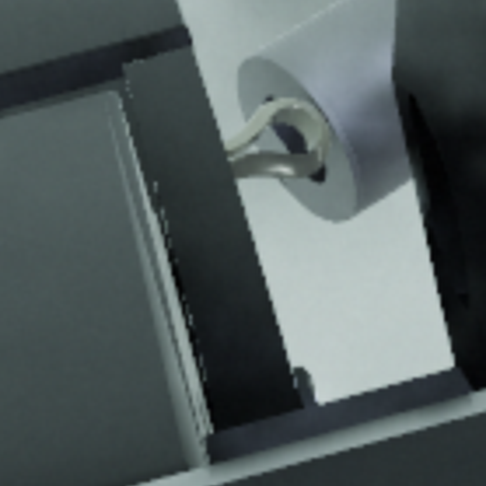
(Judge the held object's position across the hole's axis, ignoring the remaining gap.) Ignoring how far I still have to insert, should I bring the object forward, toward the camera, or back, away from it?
I should bring it back.

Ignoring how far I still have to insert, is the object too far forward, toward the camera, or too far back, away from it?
It's too far forward.

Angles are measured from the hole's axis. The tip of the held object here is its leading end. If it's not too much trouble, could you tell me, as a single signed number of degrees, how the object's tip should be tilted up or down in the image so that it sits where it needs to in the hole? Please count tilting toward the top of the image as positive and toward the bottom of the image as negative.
+10.5°

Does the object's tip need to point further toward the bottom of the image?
No

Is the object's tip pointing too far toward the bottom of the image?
Yes
